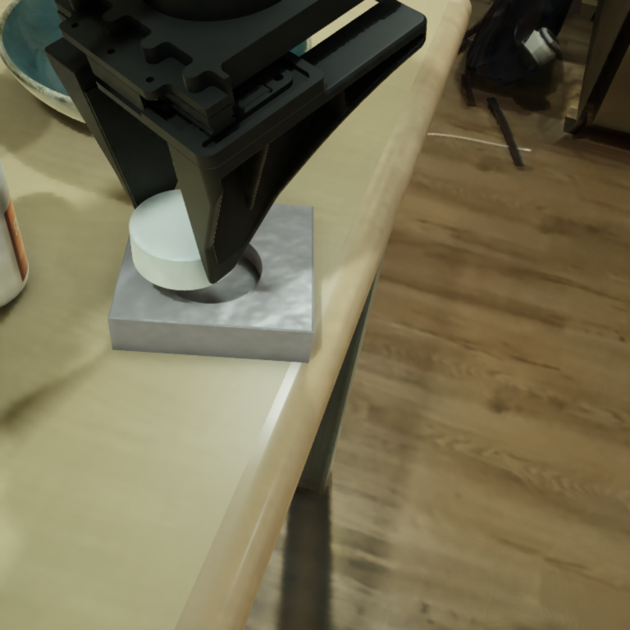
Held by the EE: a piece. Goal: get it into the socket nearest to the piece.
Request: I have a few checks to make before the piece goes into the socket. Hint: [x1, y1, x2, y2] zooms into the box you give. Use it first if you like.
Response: [70, 190, 310, 430]
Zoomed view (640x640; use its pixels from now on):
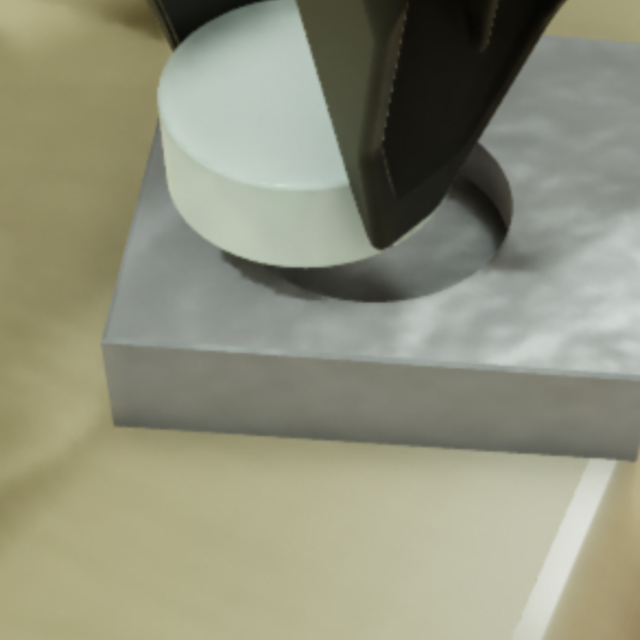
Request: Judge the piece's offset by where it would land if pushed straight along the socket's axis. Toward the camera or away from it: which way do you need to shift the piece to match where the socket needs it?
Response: Away
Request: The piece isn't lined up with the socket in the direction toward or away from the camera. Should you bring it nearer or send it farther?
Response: Farther
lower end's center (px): [310, 167]
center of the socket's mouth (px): [374, 200]
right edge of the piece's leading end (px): [450, 164]
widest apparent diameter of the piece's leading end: 283 px
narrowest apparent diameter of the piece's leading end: 194 px
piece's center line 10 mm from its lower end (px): [307, 120]
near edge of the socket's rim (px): [377, 302]
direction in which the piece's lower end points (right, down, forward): [-0.09, 0.66, 0.74]
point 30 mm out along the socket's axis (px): [375, 63]
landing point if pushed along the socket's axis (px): [312, 236]
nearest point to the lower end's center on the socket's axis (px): [374, 131]
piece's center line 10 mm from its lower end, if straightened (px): [308, 120]
